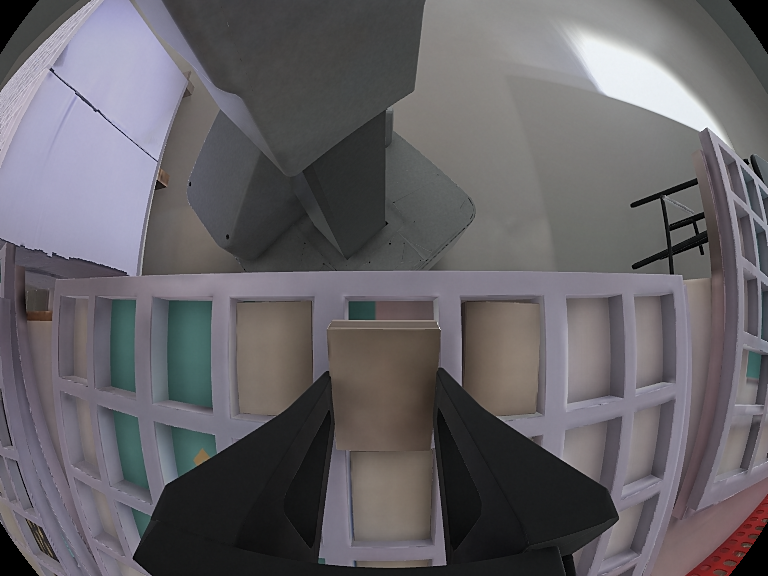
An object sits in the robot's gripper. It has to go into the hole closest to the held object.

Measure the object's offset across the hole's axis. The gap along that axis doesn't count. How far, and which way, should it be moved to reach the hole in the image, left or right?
3.4 mm right

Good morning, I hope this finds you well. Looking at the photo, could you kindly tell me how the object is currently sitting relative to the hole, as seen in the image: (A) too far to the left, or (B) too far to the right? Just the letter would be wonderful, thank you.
A

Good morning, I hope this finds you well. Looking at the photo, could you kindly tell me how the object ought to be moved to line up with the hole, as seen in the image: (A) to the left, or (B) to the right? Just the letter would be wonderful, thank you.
B

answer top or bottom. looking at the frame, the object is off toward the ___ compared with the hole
bottom

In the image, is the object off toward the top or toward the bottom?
Bottom

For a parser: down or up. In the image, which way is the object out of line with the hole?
down

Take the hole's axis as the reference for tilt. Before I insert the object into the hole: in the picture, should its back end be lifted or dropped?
Lifted
